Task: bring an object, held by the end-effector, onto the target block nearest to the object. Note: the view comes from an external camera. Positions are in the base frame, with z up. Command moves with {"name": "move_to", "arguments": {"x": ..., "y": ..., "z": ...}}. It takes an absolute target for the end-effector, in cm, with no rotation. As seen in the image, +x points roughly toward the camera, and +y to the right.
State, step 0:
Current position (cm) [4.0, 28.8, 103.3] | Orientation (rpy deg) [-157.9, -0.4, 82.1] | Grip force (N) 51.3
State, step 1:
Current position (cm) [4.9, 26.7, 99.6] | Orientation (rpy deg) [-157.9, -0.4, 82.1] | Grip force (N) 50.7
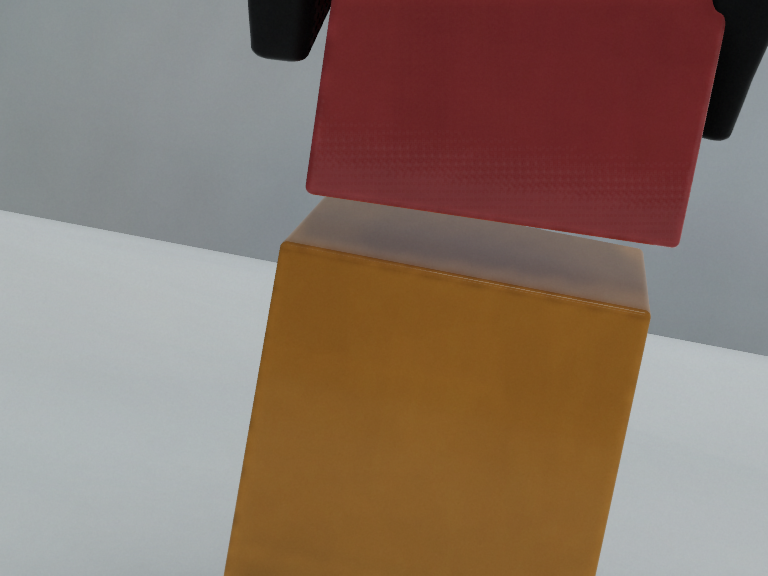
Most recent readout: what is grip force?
50.7 N

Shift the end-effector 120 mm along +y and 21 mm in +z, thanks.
{"name": "move_to", "arguments": {"x": 4.9, "y": 38.7, "z": 101.7}}
